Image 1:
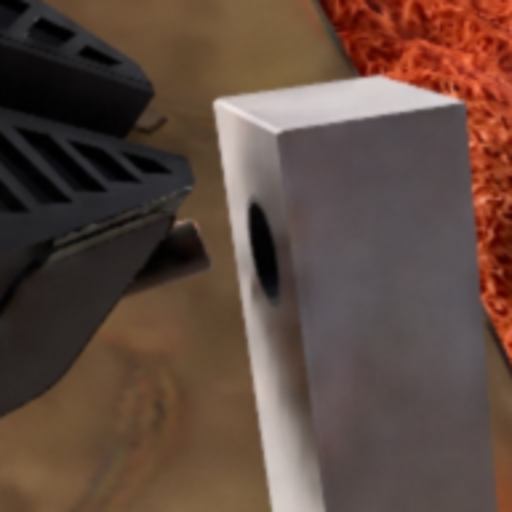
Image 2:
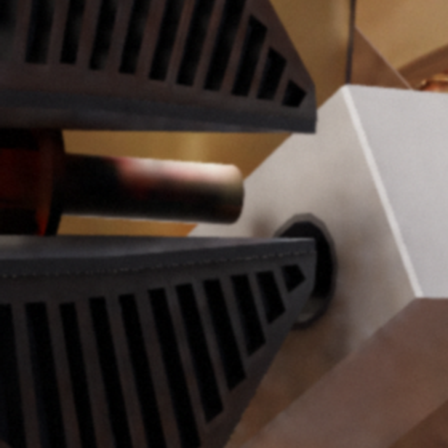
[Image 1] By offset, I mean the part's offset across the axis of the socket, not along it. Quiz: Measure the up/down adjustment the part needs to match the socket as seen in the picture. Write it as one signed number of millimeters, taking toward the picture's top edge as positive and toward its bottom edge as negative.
-2.0 mm
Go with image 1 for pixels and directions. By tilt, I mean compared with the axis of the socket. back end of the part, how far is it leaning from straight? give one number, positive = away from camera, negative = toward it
+12°
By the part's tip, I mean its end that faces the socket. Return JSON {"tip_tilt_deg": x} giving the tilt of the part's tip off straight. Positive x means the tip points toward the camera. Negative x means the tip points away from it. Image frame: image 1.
{"tip_tilt_deg": 12}
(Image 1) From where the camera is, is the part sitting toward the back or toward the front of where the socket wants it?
back
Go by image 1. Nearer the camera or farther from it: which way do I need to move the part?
Nearer the camera.
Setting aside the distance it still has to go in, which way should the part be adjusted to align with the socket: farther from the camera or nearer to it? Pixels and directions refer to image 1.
Nearer
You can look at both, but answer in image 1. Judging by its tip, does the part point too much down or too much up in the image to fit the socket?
up
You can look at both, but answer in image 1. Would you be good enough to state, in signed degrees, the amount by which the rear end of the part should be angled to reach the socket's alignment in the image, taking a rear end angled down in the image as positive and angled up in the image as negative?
-10°
